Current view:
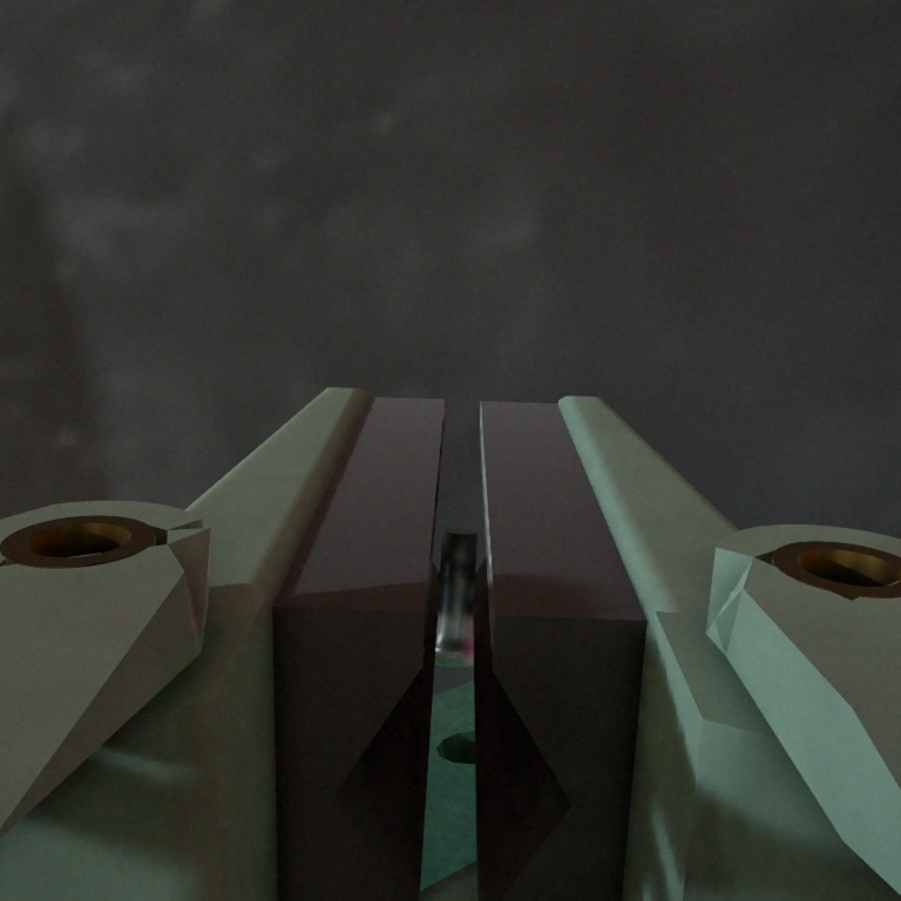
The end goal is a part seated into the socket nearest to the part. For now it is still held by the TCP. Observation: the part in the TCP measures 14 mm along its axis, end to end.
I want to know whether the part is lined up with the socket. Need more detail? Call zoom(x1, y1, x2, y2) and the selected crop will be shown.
zoom(230, 480, 620, 870)
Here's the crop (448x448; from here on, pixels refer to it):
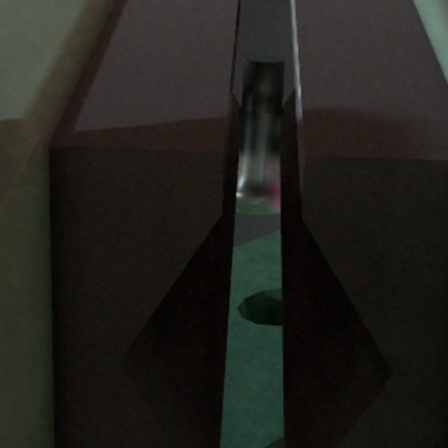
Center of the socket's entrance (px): (283, 305)
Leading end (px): (256, 208)
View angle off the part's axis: 73°
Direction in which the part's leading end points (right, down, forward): [-0.05, 0.99, 0.09]
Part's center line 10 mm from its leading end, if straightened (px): (247, 98)
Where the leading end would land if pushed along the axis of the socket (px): (264, 314)
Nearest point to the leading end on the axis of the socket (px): (275, 201)
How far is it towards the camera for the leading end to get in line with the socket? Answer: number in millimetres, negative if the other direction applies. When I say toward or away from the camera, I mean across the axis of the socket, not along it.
-1.5
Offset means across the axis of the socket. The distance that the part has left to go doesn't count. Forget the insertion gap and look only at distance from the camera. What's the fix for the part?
Move it away from the camera.
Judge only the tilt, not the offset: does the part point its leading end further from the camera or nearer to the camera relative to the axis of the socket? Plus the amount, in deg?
Nearer, 1°
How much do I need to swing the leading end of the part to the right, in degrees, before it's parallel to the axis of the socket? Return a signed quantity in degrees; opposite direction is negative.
7
